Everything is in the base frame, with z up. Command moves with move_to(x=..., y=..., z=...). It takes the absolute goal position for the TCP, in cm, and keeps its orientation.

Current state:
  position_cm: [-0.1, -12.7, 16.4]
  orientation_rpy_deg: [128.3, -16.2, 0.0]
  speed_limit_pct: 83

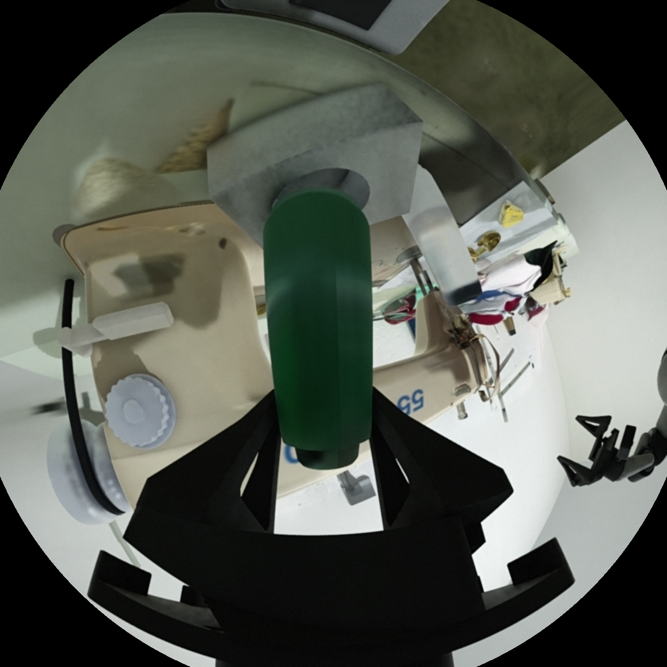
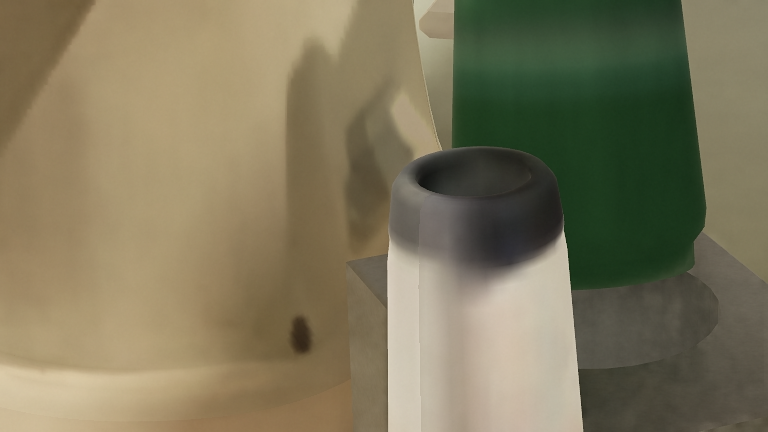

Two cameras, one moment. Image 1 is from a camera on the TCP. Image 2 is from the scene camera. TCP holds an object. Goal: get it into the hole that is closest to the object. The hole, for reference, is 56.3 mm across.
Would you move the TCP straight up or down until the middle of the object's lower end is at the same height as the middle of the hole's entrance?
move_to(x=-0.1, y=-12.7, z=15.7)
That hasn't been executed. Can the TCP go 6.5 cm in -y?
move_to(x=-0.1, y=-19.2, z=16.4)
